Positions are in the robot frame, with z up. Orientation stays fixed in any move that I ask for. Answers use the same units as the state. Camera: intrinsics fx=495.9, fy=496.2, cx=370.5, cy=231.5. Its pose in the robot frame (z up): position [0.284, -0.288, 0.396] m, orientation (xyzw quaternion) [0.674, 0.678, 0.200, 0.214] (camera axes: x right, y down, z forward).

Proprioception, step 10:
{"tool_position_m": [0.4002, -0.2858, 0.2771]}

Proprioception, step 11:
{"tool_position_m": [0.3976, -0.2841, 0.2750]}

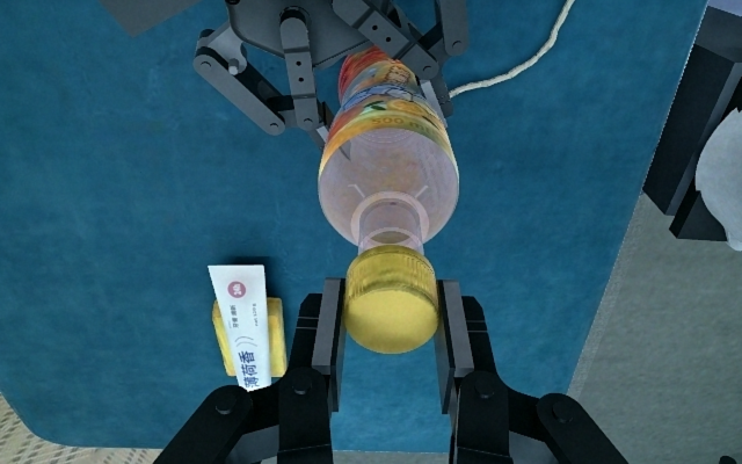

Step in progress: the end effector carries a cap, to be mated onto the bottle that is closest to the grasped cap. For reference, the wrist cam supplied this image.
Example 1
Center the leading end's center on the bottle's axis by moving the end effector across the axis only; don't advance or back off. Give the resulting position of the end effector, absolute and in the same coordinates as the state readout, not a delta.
[0.4019, -0.2836, 0.2750]
